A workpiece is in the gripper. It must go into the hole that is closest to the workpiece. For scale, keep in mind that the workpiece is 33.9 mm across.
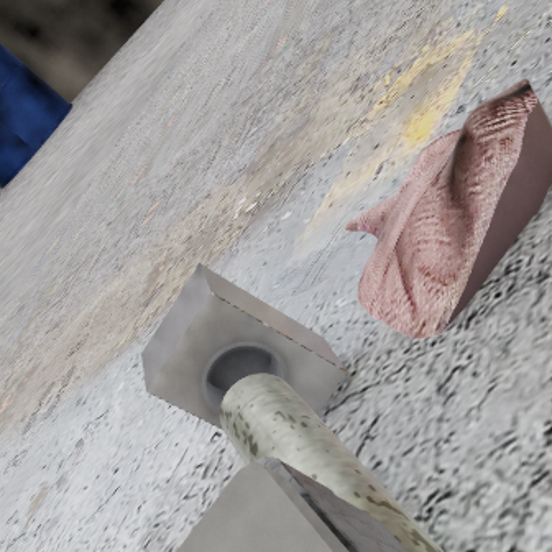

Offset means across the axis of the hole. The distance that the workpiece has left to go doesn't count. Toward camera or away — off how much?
3 mm away from the camera.

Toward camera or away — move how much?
3 mm toward the camera.

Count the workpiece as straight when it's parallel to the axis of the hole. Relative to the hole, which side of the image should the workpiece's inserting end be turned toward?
Right

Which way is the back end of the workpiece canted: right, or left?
It's canted right.

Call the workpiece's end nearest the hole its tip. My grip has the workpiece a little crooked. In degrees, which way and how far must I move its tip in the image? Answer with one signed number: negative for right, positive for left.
-7.0°
